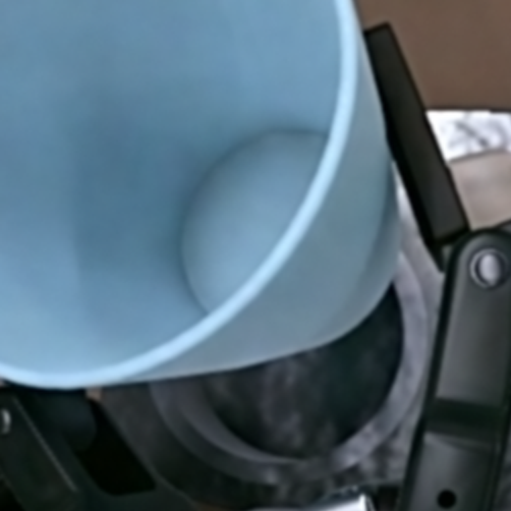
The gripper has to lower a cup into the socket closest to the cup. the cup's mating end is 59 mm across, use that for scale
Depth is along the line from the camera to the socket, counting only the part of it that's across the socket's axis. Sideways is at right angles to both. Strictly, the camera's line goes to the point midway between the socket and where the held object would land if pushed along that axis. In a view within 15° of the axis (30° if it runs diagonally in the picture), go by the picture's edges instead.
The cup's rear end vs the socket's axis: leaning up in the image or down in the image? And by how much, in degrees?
Down, 3°

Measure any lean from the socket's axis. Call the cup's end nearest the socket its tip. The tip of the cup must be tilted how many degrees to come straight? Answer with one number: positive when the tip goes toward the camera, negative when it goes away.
+2°

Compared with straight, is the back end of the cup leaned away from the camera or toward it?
Toward the camera

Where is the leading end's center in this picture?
(286, 236)

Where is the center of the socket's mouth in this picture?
(276, 336)

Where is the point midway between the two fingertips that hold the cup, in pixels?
(183, 102)

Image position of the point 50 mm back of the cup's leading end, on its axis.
(189, 173)

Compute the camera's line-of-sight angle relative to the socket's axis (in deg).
21°

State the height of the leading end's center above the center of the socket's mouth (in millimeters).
11 mm
